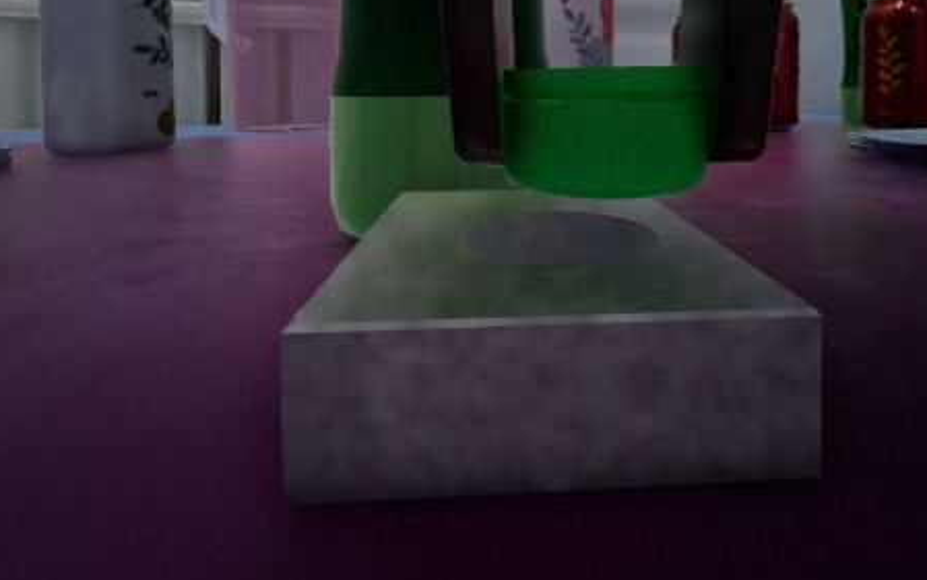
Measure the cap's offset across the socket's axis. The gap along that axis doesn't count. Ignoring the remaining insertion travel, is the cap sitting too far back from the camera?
No.
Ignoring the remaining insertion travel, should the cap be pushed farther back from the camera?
Yes.
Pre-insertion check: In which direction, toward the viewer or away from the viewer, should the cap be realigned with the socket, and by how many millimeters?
Away from the viewer, 4 mm
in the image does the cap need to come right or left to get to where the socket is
left
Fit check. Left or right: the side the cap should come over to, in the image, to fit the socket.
Left
